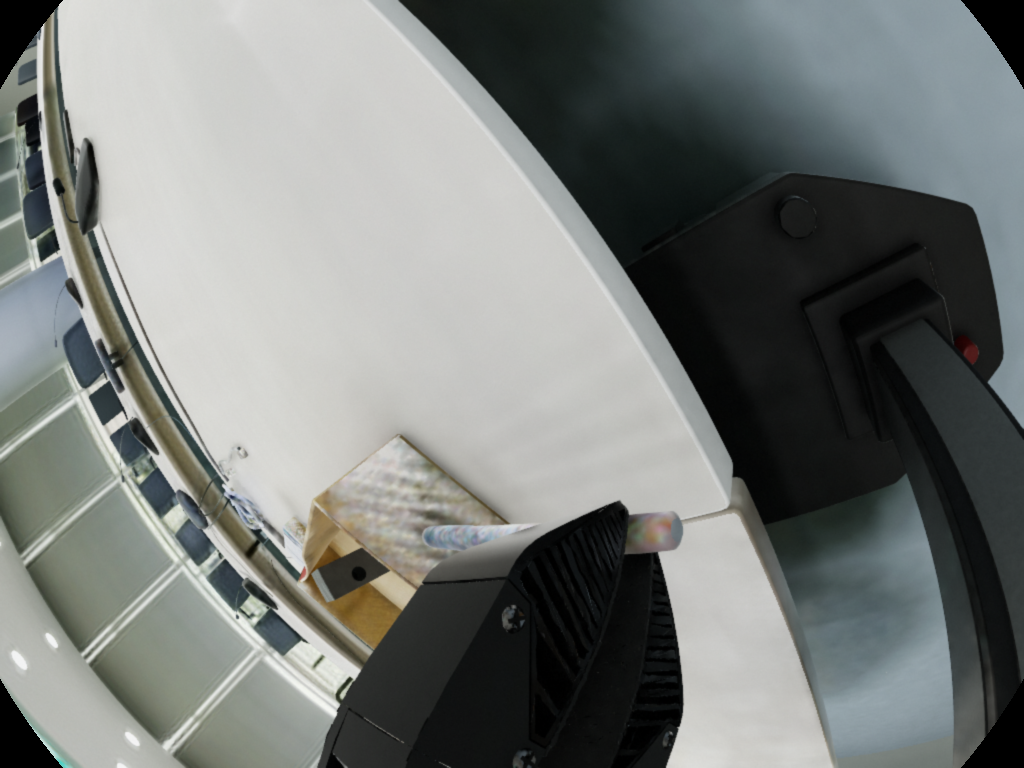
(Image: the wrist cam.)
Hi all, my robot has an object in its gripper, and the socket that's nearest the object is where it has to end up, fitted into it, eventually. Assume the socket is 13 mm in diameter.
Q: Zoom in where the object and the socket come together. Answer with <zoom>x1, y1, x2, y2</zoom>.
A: <zoom>330, 450, 490, 610</zoom>
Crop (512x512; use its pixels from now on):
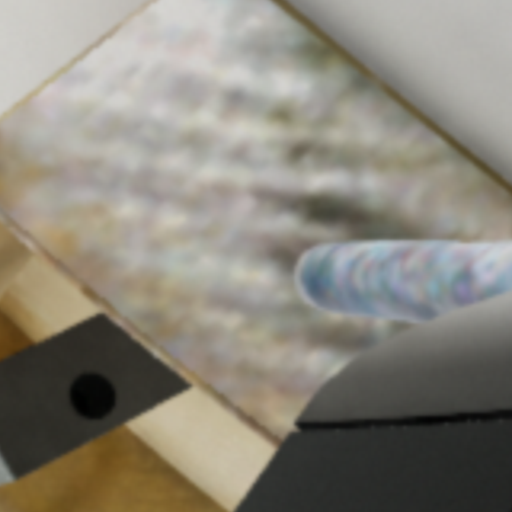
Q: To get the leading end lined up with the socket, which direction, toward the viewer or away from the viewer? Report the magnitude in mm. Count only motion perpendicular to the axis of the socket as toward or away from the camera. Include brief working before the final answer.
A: Leading end at [321, 277], socket at [92, 395]
Gap along the axis ≈ 153.6 mm
Pushed straight in, it lands at [102, 388]
Its miss has a component of 11.9 px away from the viewer
Scale that way ≈ 3.48 px/mm
Offset = 11.9 / 3.48 = 3.4 mm
Final answer: 3.4 mm toward
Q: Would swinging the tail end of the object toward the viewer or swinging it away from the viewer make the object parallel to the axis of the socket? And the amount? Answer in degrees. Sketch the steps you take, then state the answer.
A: Leading end at [321, 277]
50 mm back along its center line: [473, 282]
If it were straight, that would be at [465, 199]
The difference has a component of 29.3 px toward the viewer
At about 6.27 px/mm, that's 29.3 / 6.27 = 4.7 mm
Its tail end leans asin(4.7 / 50) = 5° that way, so its leading end points away from the viewer
Final answer: 5° away
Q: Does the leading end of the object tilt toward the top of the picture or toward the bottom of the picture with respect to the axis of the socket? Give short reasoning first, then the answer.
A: Leading end at [321, 277]
50 mm back along its center line: [473, 282]
If it were straight, that would be at [465, 199]
The difference has a component of 77.0 px toward the bottom of the picture
At about 7.43 px/mm, that's 77.0 / 7.43 = 10.4 mm
Its tail end leans asin(10.4 / 50) = 12° that way, so its leading end points toward the top of the picture
Final answer: Up
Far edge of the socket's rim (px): [113, 386]
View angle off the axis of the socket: 15°
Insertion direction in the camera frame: [-0.55, 0.51, 0.67]
